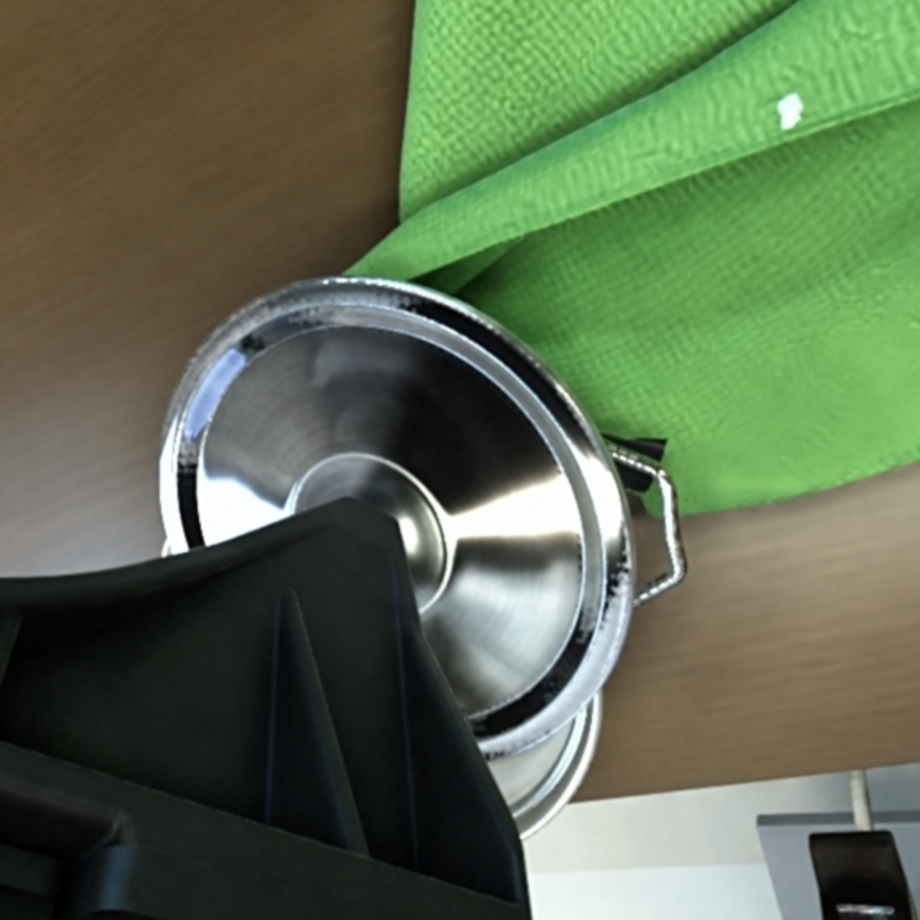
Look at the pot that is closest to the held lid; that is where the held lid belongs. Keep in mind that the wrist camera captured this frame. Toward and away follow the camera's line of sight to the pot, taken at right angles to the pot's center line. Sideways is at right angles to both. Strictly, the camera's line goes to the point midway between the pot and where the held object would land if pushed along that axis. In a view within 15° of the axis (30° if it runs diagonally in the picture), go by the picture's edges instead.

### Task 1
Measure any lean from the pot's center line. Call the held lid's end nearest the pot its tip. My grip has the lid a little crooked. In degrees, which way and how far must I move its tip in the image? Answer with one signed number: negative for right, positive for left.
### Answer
2°

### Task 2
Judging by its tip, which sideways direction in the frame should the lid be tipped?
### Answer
Left

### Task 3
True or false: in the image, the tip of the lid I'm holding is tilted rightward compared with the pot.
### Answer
True

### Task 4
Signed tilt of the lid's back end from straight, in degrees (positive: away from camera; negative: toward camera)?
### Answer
+3°

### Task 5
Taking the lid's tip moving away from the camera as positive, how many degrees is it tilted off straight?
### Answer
-3°

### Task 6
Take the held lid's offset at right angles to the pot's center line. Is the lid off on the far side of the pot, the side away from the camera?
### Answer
No
